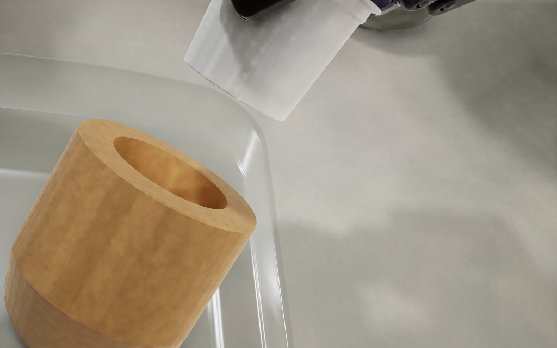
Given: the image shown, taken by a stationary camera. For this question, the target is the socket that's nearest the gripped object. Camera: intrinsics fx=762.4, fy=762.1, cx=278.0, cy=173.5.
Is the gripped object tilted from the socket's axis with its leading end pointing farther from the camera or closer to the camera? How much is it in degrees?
1 degree closer
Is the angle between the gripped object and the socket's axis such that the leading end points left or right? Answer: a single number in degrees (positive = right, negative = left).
-1
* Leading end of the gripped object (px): [234, 90]
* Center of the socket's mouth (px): [171, 172]
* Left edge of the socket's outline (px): [114, 138]
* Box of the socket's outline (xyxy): [113, 136, 227, 209]
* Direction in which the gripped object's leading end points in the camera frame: [-0.53, 0.83, 0.16]
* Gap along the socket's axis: 32.8 mm
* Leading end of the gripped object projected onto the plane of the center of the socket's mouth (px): [180, 178]
